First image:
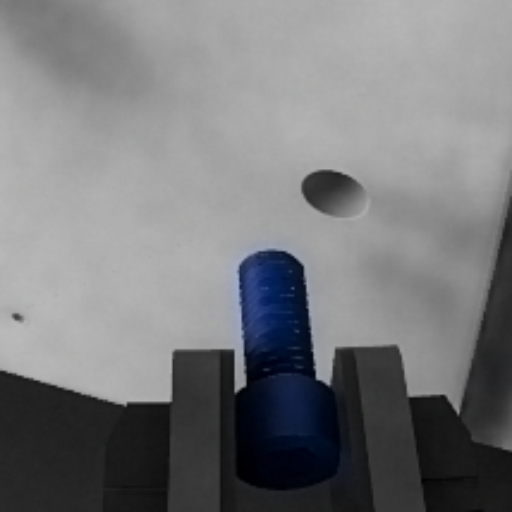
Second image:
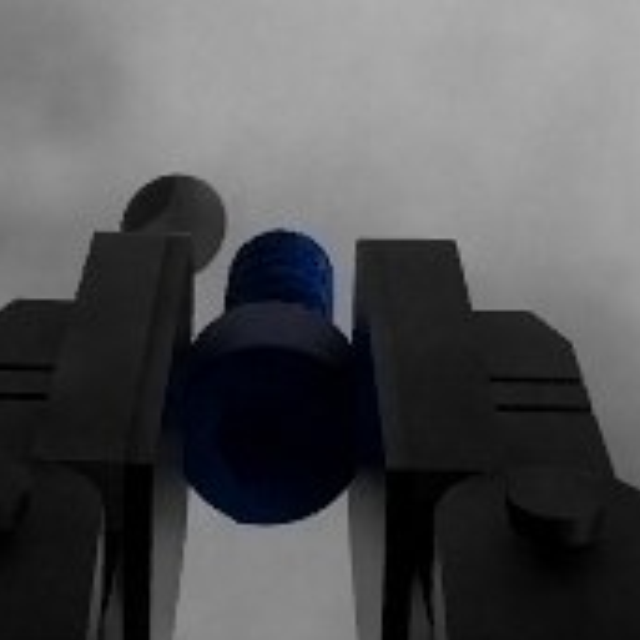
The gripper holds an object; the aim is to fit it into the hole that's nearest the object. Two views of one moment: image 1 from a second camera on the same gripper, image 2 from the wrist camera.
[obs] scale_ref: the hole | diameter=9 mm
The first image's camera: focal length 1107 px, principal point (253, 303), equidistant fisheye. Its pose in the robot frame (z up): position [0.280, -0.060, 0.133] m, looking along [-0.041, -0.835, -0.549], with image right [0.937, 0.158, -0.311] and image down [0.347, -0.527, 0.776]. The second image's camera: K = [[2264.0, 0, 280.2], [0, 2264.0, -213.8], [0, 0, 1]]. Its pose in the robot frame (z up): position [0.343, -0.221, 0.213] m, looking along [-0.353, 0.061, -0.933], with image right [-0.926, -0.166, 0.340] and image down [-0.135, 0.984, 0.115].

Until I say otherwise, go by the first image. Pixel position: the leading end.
(271, 269)
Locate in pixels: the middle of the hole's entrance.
(335, 195)
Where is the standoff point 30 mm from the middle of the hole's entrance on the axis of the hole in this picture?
(265, 380)
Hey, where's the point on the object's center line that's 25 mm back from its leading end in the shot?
(286, 442)
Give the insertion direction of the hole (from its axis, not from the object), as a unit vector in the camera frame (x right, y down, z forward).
[0.31, -0.78, 0.55]
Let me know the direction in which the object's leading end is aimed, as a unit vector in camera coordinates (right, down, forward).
[-0.06, -0.79, 0.61]
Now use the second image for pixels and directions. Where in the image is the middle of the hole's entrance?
(173, 228)
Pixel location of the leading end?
(281, 279)
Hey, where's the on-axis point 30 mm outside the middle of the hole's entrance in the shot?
(298, 354)
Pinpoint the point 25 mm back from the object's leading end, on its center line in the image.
(269, 417)
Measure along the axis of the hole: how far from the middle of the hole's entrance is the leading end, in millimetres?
14.4 mm
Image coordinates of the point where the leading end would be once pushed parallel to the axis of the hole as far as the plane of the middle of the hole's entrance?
(222, 224)
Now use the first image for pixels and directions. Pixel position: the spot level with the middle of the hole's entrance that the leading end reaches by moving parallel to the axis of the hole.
(303, 187)
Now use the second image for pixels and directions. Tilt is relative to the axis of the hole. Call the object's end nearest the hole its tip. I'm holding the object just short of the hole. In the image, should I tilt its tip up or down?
Down
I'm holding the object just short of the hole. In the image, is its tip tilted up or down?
Up
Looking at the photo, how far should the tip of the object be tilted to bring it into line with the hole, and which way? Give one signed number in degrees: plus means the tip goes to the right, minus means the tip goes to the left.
-22°
